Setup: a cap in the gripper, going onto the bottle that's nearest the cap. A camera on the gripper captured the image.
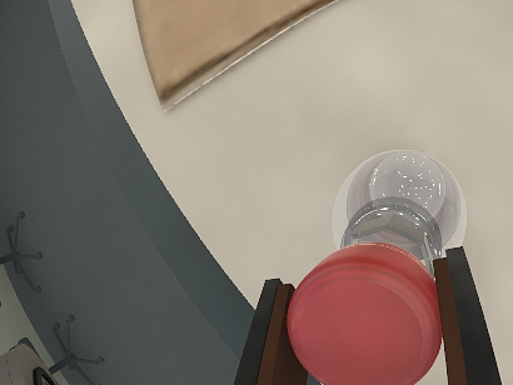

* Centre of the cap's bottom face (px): [373, 306]
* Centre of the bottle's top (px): [385, 272]
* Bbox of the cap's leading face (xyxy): [310, 241, 440, 362]
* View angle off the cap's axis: 23 degrees
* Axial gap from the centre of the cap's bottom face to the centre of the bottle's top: 12.5 mm
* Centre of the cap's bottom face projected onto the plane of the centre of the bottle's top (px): [379, 285]
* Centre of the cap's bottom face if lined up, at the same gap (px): [379, 291]

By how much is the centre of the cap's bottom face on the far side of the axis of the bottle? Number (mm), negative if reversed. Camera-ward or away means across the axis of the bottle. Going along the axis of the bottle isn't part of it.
4.1

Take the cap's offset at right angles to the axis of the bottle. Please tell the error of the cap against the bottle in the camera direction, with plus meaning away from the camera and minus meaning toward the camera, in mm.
+4.1 mm

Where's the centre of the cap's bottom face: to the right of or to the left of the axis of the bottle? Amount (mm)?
Left, 0.4 mm

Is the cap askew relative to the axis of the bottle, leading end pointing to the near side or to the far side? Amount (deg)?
Far side, 5 degrees

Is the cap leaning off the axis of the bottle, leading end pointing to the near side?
No

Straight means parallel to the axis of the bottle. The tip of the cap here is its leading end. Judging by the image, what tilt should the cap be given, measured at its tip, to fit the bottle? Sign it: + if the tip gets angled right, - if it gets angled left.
-2°
